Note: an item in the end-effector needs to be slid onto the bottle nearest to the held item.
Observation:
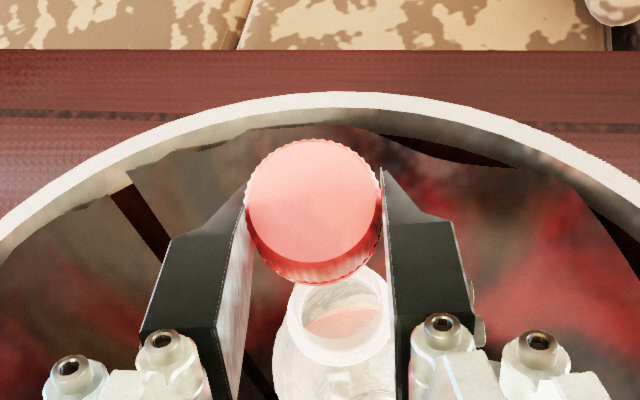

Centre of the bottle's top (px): (340, 310)
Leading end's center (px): (316, 223)
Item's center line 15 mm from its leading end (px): (312, 203)
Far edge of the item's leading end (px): (300, 166)
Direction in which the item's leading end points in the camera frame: [0.06, 0.32, 0.95]
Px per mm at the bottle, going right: 3.4
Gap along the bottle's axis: 44.8 mm
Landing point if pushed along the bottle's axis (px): (339, 299)
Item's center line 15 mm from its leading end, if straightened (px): (306, 188)

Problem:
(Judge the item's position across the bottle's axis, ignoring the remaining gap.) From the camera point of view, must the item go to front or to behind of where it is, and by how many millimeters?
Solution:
To front, 3.8 mm

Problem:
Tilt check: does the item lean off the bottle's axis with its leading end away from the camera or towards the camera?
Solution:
Away

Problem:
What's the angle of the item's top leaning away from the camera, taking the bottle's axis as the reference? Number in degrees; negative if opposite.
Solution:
-15
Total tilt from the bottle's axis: 15°
